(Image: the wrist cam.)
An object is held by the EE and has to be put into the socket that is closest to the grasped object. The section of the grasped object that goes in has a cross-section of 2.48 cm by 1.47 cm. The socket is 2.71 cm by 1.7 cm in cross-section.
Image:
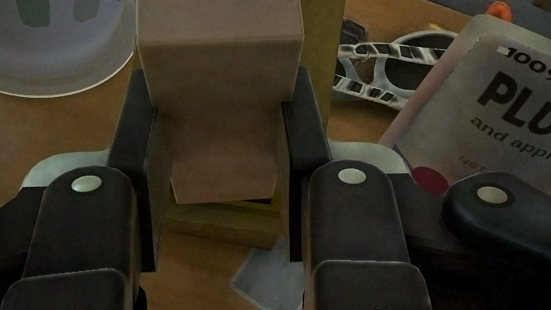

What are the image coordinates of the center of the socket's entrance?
(235, 173)
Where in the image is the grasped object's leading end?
(223, 175)
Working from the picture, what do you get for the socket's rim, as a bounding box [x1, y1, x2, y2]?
[180, 134, 289, 211]
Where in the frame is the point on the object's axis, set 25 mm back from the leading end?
(222, 136)
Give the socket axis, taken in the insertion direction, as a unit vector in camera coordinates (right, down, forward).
[-0.09, 0.05, 0.99]
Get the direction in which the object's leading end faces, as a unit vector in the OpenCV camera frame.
[-0.07, 0.41, 0.91]
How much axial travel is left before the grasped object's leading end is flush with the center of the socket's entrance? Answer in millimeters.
Hard to tell when looking along the axis: about 0 to 15 mm. A side view would help.
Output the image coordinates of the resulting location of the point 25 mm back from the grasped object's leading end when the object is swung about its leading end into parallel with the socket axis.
(224, 176)
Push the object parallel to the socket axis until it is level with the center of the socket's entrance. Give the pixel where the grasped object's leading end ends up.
(223, 175)
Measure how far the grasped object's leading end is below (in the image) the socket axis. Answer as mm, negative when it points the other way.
0.5
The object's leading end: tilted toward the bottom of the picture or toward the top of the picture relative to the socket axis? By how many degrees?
21° down
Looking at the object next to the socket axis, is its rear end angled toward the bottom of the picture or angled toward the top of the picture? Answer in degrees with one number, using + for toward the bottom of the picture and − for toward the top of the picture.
-21
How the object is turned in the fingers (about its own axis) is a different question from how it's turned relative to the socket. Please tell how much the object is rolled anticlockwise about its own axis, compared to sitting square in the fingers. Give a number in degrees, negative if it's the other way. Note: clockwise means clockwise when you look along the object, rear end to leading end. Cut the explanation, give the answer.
2
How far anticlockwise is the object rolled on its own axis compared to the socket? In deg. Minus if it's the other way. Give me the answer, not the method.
12
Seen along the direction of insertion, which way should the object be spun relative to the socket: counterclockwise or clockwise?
It should be spun clockwise.
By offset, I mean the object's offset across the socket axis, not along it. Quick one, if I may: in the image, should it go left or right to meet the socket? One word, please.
right
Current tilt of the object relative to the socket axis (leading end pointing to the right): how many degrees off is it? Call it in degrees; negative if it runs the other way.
1
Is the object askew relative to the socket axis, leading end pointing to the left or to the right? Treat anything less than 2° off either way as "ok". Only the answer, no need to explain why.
ok
